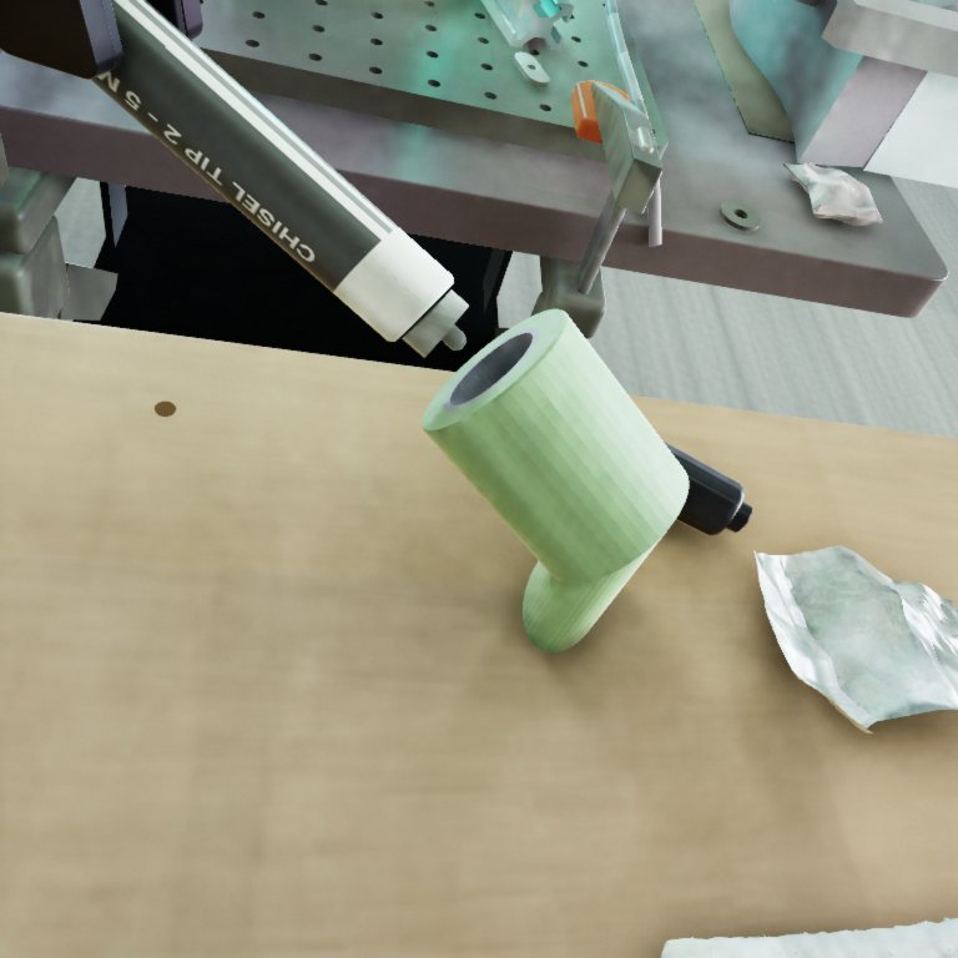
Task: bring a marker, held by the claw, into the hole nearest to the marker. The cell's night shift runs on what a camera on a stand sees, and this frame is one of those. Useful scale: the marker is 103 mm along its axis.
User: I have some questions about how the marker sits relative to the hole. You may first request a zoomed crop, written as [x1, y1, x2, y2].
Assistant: [190, 0, 680, 490]
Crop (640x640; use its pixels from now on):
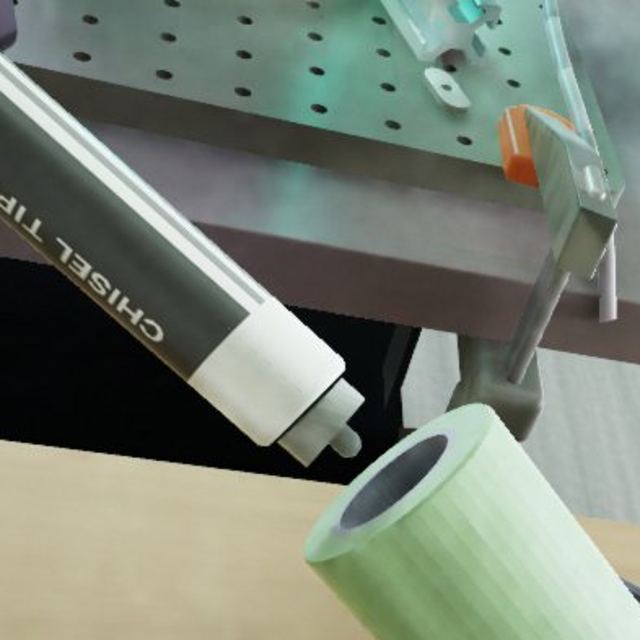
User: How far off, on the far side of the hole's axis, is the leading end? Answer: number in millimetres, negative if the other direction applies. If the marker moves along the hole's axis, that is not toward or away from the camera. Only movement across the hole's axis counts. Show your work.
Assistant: Leading end at [357, 453], hole at [393, 480]
Gap along the axis ≈ 5.6 mm
Pushed straight in, it lands at [381, 482]
Its miss has a component of 6.7 px farther from the camera
Scale that way ≈ 1.72 px/mm
Offset = 6.7 / 1.72 = 3.9 mm
Answer: +3.9
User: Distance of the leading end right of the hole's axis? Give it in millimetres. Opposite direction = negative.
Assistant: -1.4
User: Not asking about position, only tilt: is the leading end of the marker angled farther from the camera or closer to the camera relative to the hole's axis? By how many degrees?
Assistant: 9° closer
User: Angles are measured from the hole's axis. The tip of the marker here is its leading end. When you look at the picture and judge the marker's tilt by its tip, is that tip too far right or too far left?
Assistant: The tip is too far right.
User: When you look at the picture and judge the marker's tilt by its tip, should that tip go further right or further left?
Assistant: The tip should go further left.
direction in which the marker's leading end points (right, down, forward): [0.74, 0.65, 0.17]
